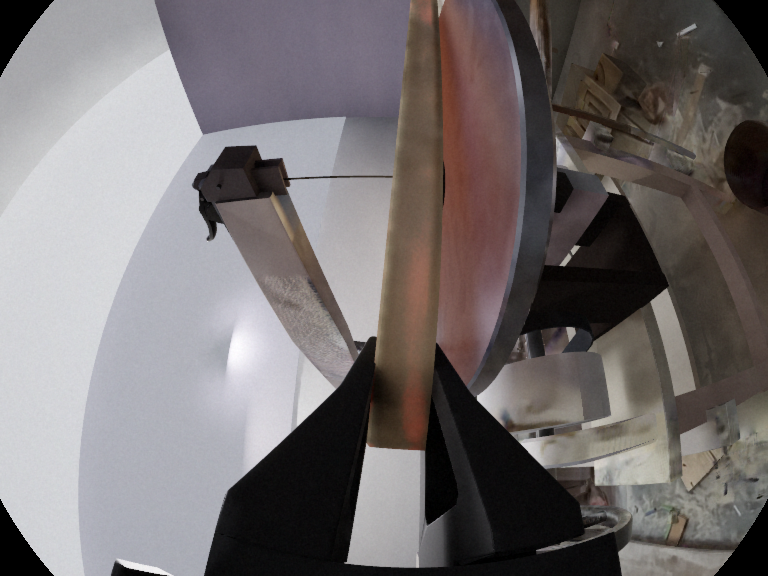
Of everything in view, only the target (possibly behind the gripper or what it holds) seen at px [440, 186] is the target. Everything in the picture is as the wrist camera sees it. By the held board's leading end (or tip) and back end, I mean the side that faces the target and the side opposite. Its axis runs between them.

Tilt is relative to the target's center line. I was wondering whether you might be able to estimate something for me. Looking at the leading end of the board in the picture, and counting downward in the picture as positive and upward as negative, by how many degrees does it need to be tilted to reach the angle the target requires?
-4°
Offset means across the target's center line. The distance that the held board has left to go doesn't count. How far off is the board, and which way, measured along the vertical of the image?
1.5 mm toward the bottom
